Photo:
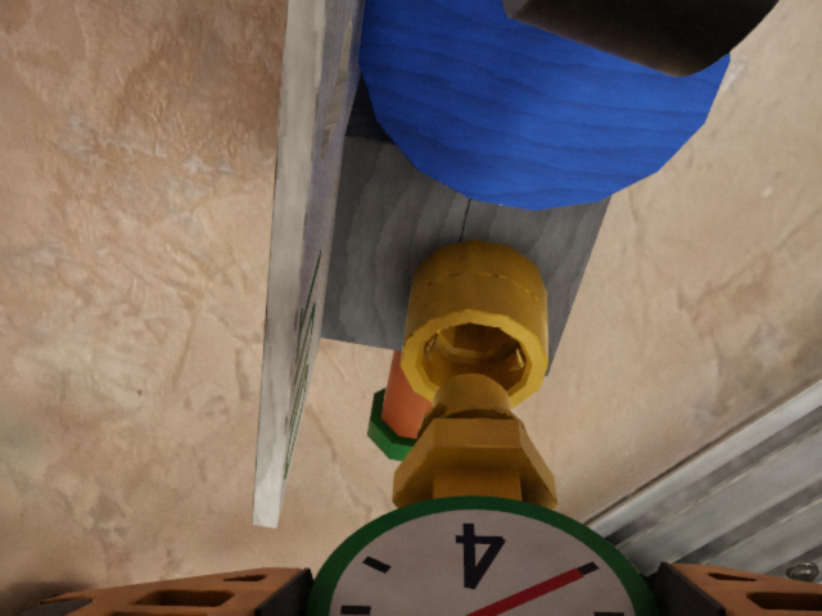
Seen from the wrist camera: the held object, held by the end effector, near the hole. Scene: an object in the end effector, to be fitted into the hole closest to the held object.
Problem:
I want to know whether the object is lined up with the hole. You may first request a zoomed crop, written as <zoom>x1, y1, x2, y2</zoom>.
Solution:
<zoom>280, 166, 730, 616</zoom>
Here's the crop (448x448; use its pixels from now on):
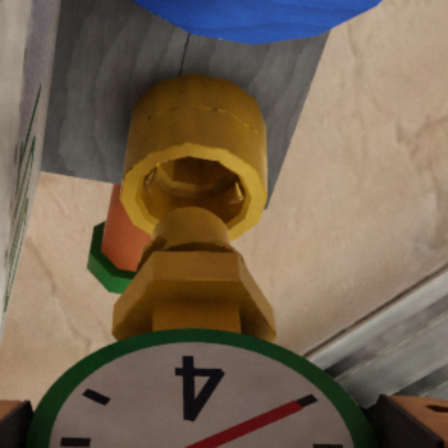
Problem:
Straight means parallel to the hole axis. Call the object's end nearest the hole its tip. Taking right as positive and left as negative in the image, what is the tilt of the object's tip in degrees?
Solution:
-3°
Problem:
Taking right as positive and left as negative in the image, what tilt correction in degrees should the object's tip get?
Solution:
3°
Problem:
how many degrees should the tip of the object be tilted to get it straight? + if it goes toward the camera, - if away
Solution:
+12°
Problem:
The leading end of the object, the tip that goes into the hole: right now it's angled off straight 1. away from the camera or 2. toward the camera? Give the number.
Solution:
1
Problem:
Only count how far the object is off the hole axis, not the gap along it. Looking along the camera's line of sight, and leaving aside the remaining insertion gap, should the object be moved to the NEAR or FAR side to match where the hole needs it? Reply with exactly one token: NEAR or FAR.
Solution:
FAR
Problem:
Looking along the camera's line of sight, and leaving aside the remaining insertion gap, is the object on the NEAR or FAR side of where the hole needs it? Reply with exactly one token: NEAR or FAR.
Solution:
NEAR
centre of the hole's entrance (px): (192, 198)
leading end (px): (190, 234)
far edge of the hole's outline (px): (190, 236)
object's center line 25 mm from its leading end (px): (193, 320)
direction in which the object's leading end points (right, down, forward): [0.03, -0.50, 0.87]
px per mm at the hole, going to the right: 5.0
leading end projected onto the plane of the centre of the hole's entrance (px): (192, 192)
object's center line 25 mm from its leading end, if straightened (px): (183, 340)
